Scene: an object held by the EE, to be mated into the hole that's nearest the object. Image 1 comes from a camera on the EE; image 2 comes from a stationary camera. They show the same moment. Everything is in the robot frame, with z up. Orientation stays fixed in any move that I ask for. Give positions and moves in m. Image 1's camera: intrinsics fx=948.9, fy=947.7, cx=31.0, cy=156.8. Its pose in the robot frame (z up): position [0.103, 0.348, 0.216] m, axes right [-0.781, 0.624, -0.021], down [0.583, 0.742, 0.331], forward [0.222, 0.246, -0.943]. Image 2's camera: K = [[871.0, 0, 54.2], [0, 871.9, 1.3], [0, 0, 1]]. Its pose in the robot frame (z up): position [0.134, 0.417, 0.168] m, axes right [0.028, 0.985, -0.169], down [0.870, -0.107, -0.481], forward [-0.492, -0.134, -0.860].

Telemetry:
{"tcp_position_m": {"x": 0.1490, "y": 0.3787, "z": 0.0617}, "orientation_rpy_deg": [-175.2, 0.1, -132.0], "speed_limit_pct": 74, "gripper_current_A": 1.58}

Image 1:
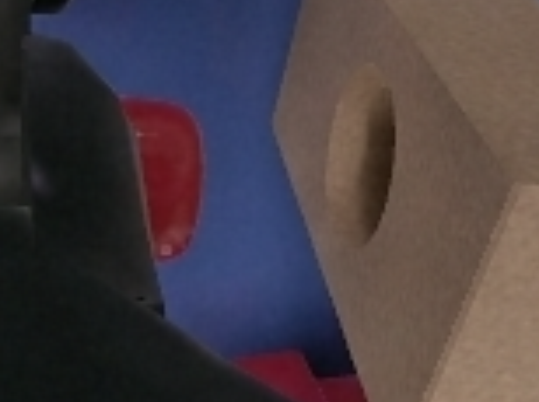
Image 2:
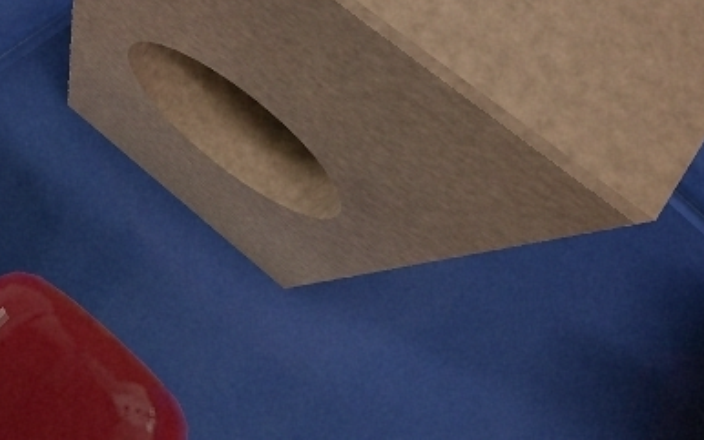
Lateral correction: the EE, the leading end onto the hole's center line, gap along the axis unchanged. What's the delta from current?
{"x": -0.0035, "y": -0.0037, "z": -0.0057}
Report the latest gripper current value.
1.58 A
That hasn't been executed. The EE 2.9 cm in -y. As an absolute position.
{"x": 0.1490, "y": 0.3497, "z": 0.0617}
